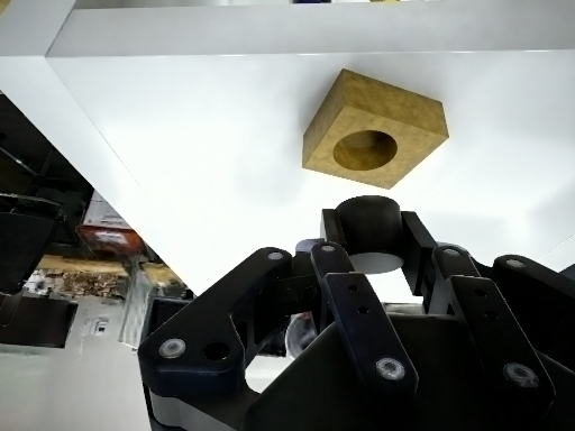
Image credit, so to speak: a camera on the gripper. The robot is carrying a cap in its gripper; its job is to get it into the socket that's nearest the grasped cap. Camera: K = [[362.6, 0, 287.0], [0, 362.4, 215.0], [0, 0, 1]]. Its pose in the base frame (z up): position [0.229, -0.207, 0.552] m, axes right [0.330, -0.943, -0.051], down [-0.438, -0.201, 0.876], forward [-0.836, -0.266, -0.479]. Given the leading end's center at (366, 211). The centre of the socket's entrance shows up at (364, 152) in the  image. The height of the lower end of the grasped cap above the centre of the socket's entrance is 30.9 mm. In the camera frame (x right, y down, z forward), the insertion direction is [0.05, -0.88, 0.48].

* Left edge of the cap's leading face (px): (333, 213)
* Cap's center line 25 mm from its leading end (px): (369, 261)
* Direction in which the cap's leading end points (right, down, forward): [0.05, -0.89, 0.46]
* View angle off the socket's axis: 52°
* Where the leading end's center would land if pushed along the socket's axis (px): (363, 158)
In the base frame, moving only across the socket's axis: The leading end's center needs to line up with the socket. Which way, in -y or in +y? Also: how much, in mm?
+y, 2 mm
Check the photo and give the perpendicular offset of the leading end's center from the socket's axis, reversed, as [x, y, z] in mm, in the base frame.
[4.4, 1.9, 0.0]
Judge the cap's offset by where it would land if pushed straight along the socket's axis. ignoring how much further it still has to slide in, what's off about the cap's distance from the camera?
it's too far
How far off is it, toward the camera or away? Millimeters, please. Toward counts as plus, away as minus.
-5 mm
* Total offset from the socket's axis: 5 mm
